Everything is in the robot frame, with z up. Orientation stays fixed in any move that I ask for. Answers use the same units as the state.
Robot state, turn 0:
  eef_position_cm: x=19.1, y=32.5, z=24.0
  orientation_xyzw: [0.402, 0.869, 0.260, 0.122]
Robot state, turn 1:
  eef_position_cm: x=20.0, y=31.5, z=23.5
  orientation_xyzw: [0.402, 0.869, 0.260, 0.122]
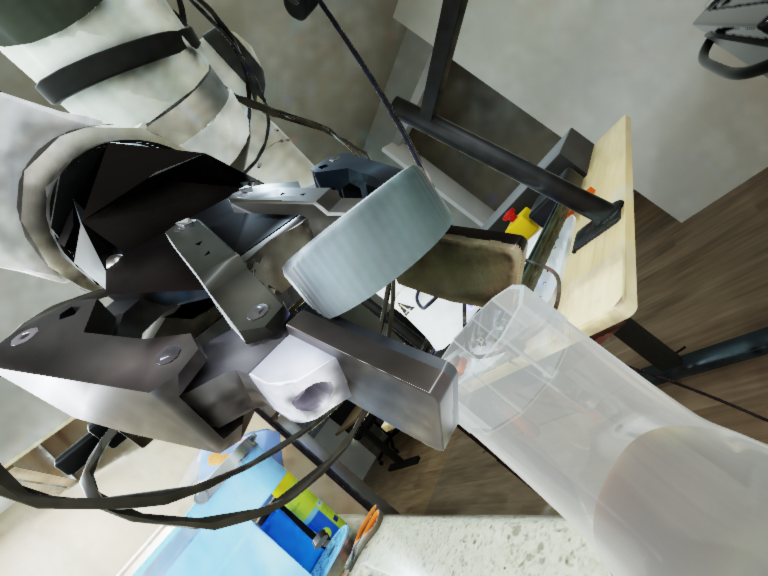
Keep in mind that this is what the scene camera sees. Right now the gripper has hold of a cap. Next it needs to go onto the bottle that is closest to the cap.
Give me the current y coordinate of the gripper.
31.5

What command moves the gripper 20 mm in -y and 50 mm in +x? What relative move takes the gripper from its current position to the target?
x=5.0, y=-2.0, z=0.0

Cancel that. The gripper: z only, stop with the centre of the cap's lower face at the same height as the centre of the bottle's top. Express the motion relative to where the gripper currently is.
x=0.0, y=0.0, z=-2.8
